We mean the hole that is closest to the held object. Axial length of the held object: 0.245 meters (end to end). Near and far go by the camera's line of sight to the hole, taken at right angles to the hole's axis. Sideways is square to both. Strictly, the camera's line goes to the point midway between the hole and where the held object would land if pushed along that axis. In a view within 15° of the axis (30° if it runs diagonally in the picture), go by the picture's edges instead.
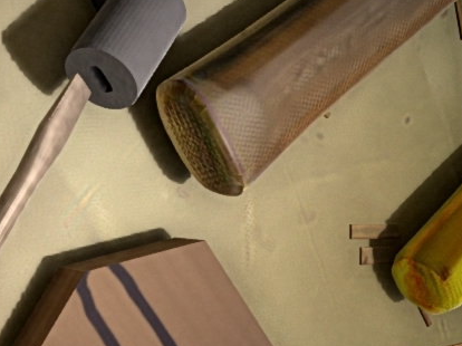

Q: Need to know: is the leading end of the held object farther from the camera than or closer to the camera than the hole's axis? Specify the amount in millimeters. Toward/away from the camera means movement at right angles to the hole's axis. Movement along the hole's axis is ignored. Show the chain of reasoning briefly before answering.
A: Leading end at [82, 83], hole at [100, 79]
Gap along the axis ≈ 9.7 mm
Pushed straight in, it lands at [100, 58]
Its miss has a component of 17.4 px closer to the camera
Scale that way ≈ 2.53 px/mm
Offset = 17.4 / 2.53 = 6.9 mm
So: closer, 6.9 mm

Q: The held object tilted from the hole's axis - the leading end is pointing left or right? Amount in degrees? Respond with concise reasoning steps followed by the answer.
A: Leading end at [82, 83]
30 mm back along its center line: [29, 172]
If it were straight, that would be at [23, 169]
The difference has a component of 6.8 px right
At about 4.41 px/mm, that's 6.8 / 4.41 = 1.5 mm
Its rear end leans asin(1.5 / 30) = 3° that way, so its leading end points left
So: left, 3 deg

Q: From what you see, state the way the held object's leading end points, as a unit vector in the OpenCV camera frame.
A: [0.42, -0.74, 0.52]
